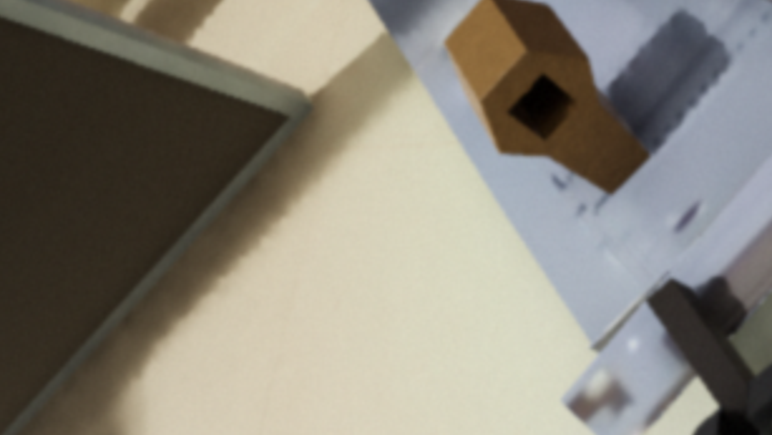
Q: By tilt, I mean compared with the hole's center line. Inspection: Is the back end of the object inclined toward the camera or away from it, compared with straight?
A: The back end is inclined 9° away from the camera.

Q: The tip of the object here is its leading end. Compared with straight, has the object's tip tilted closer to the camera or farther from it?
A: Closer to the camera.

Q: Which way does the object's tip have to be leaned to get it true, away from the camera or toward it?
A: Away

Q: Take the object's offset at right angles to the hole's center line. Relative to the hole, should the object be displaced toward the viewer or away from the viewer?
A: Toward the viewer

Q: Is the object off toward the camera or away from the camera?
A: away from the camera

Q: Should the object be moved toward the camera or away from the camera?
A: toward the camera
